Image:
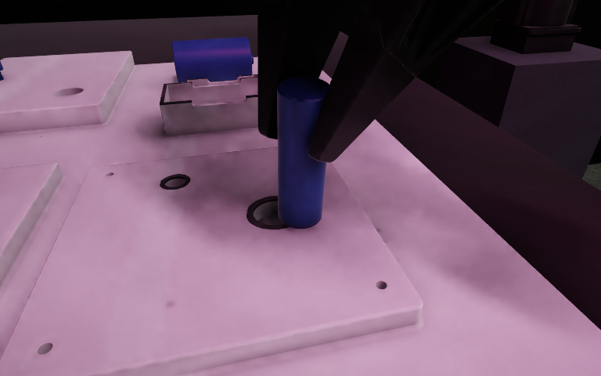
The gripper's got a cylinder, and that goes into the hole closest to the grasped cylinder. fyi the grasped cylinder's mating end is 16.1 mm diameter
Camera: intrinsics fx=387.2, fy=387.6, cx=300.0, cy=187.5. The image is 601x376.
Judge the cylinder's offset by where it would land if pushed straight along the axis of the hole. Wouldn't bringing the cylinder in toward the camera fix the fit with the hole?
No
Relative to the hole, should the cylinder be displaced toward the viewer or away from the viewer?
Away from the viewer
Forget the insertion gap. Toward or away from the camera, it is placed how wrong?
Too much toward the camera
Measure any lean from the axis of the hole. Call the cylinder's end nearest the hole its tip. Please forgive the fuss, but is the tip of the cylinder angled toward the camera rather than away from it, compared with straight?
No
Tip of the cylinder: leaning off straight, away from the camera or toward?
Away
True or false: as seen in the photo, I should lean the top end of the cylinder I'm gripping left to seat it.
True
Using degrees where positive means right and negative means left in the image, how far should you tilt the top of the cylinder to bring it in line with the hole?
-1.9°
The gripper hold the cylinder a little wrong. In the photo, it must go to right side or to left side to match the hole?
Left side
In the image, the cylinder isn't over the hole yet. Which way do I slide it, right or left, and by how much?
Left, 9.0 mm
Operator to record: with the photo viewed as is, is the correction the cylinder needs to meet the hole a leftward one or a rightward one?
Leftward
